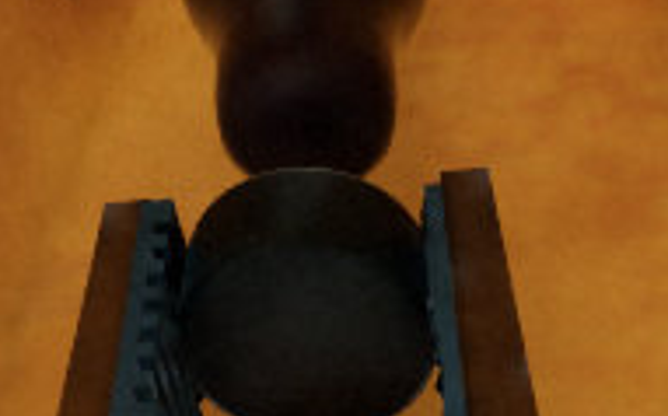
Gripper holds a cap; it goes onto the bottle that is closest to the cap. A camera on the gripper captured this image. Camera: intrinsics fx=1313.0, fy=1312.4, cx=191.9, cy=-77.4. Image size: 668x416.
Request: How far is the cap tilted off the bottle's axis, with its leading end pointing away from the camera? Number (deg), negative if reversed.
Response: 0

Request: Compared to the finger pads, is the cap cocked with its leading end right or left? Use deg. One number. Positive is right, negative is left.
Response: 0

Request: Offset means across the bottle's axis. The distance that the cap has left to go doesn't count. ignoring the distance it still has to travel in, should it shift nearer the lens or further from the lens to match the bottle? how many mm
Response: nearer the lens, 4.5 mm

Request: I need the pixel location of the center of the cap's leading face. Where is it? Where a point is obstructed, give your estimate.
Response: (308, 264)

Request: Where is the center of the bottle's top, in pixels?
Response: (306, 139)

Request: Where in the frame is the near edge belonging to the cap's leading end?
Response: (307, 164)

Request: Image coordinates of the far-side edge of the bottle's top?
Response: (307, 199)

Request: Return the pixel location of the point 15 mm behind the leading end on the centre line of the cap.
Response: (306, 348)

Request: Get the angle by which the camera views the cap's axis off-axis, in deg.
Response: 41°

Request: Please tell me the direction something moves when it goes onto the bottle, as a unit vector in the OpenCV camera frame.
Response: [0.07, -0.45, 0.89]

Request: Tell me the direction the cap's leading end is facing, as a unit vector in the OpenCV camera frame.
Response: [0.10, -0.44, 0.89]

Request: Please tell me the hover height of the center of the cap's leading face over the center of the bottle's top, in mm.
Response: 21.0 mm

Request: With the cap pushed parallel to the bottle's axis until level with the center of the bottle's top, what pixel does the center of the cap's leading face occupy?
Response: (307, 164)

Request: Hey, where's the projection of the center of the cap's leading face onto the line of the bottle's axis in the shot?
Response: (307, 236)
